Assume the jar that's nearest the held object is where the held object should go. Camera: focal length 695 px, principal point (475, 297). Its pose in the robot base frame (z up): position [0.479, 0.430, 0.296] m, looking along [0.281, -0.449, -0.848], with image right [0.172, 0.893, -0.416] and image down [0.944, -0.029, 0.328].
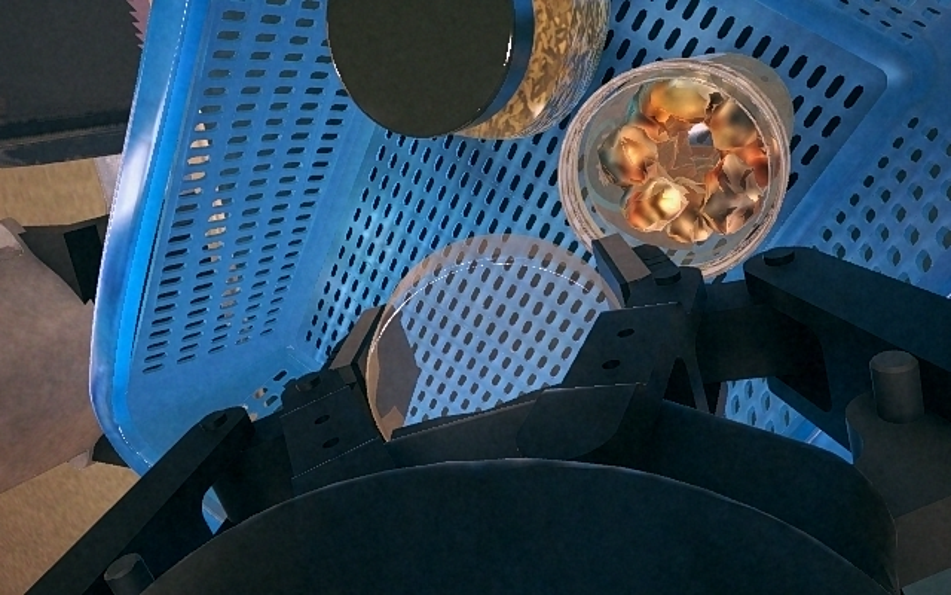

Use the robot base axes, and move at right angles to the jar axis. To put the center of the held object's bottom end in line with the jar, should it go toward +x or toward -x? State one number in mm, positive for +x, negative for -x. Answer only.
-26.6
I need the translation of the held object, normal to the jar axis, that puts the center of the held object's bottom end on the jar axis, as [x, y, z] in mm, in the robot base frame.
[-26.6, 28.6, 0.0]
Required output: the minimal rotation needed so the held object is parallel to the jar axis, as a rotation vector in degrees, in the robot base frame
[22, -4, 0]
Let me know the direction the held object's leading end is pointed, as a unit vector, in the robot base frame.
[-0.07, -0.38, -0.92]
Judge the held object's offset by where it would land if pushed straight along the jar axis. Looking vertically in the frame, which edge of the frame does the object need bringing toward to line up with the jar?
The top edge
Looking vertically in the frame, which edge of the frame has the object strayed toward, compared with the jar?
The bottom edge
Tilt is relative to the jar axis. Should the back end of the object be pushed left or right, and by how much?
Left, 23°
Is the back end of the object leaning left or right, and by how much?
Right, 23°
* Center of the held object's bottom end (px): (502, 355)
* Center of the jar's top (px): (664, 179)
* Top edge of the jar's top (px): (675, 60)
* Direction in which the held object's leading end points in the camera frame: [0.03, -0.36, 0.93]
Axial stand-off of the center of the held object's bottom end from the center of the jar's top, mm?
Hard to tell from nearly end-on: roughly 44 to 63 mm. A side view would help.
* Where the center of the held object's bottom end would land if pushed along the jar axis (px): (567, 287)
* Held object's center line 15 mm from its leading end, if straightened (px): (473, 385)
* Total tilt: 23°
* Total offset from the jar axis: 39.0 mm
